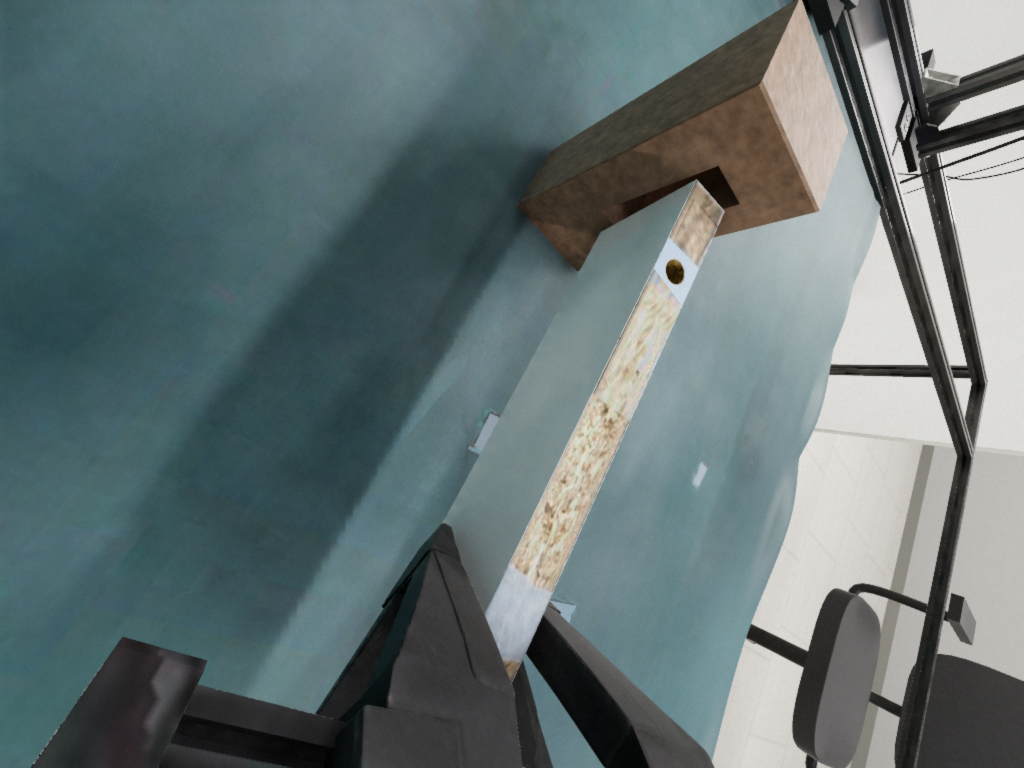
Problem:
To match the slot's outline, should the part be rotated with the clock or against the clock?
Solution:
with

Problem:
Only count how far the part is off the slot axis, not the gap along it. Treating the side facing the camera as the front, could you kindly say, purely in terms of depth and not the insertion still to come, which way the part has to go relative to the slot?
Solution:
Toward the front

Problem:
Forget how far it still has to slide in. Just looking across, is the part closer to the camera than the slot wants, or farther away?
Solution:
farther away
